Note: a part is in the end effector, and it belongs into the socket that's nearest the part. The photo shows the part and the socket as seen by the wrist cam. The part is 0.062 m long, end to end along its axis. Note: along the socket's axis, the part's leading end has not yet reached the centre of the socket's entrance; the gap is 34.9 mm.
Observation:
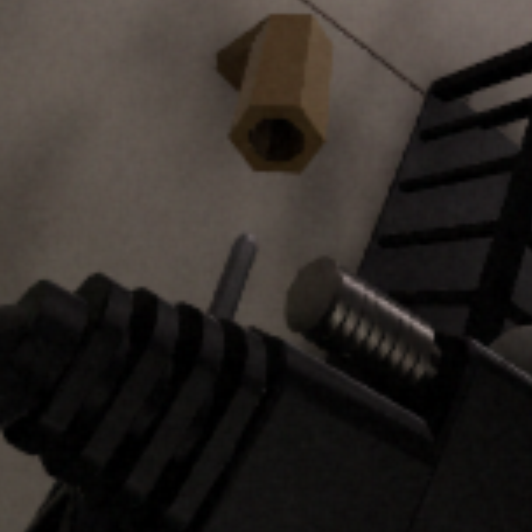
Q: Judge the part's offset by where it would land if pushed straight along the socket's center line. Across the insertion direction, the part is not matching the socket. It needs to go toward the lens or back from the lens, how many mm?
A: Toward the lens, 3.8 mm.
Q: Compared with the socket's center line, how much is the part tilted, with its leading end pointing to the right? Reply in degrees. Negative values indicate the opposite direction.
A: +8
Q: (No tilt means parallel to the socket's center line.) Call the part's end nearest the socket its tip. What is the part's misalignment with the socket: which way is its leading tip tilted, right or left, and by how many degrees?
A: Right, 8 degrees
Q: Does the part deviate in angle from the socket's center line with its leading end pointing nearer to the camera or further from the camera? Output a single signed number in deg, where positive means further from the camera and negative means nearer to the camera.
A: -13
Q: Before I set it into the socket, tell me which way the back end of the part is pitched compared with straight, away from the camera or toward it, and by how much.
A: Away from the camera by 13°
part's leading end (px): (248,236)
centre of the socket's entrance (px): (275,140)
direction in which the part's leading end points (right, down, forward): [0.36, -0.71, 0.60]
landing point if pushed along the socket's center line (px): (265,149)
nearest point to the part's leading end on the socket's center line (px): (261,227)
